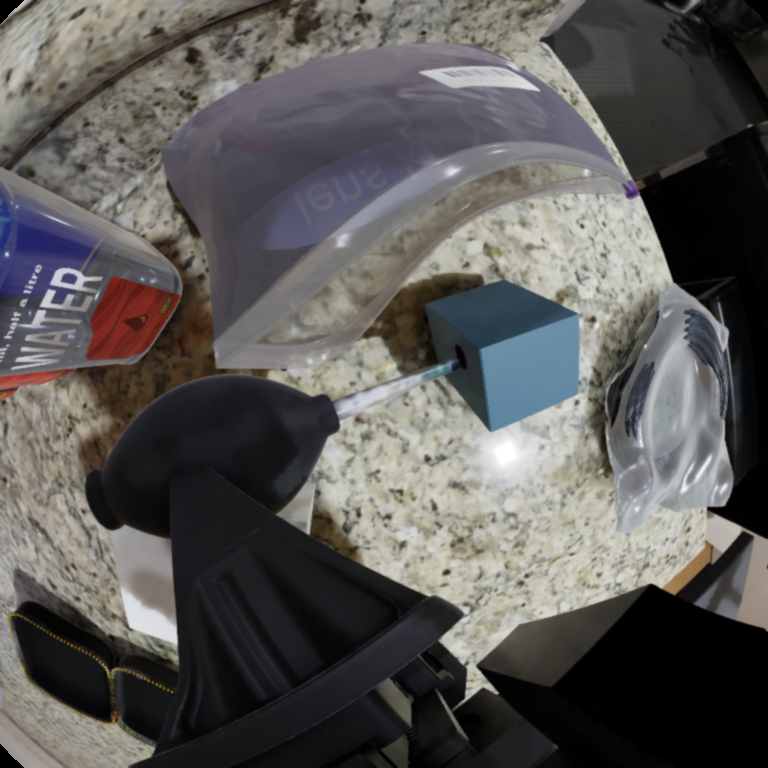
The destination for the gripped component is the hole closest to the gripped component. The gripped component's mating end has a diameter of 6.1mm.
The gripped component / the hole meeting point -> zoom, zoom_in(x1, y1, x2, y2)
zoom_in(370, 310, 490, 430)
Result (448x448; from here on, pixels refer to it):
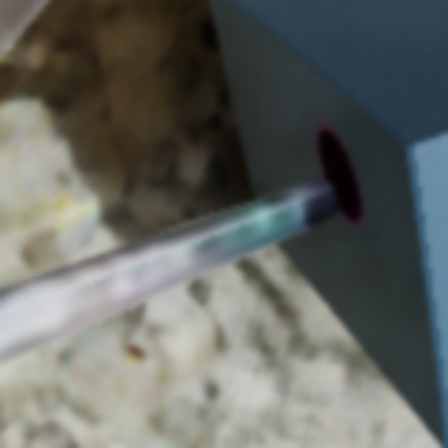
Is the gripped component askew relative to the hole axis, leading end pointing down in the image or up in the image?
up
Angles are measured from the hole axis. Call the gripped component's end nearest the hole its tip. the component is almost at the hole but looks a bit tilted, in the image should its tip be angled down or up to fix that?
its tip should be angled down.
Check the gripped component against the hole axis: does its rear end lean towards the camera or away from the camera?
towards
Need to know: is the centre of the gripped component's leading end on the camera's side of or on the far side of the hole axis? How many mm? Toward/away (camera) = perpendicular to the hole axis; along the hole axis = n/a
far side, 2 mm
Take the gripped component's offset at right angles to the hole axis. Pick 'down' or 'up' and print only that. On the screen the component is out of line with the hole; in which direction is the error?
down
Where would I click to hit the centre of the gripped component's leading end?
(333, 195)
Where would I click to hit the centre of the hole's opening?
(339, 175)
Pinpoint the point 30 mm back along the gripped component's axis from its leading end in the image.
(92, 291)
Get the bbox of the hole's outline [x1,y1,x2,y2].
[318, 128, 361, 222]
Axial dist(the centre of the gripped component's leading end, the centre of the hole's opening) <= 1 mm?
yes
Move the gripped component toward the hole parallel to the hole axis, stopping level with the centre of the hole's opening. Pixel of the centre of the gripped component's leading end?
(340, 192)
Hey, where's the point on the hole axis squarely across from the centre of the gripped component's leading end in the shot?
(331, 178)
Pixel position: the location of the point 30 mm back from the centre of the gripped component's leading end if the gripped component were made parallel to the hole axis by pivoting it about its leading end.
(73, 288)
